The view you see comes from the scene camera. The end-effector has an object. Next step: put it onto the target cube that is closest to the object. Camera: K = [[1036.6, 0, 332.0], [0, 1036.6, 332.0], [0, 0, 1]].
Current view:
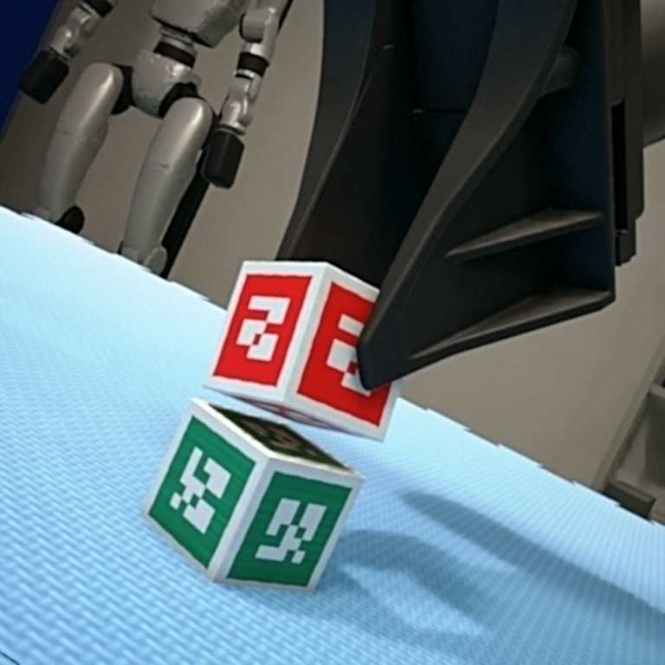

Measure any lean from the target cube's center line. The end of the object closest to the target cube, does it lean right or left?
It leans right.

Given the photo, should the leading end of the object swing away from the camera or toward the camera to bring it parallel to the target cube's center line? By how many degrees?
Away, 14°

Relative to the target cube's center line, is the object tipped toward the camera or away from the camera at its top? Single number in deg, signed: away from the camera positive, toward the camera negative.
14

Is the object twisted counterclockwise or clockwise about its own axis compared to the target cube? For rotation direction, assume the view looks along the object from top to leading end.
Clockwise

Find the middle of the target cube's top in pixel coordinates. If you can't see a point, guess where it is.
(278, 437)

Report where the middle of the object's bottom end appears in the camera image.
(291, 414)

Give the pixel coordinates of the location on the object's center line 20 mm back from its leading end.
(316, 336)

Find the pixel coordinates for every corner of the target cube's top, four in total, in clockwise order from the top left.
(190, 397), (285, 422), (367, 478), (270, 456)

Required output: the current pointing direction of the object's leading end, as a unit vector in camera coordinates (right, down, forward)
[-0.30, 0.94, -0.17]

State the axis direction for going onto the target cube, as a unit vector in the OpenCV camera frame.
[-0.42, 0.91, 0.07]

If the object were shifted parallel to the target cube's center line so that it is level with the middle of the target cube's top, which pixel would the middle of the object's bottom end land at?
(280, 438)

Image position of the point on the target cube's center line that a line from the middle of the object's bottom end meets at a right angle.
(289, 414)
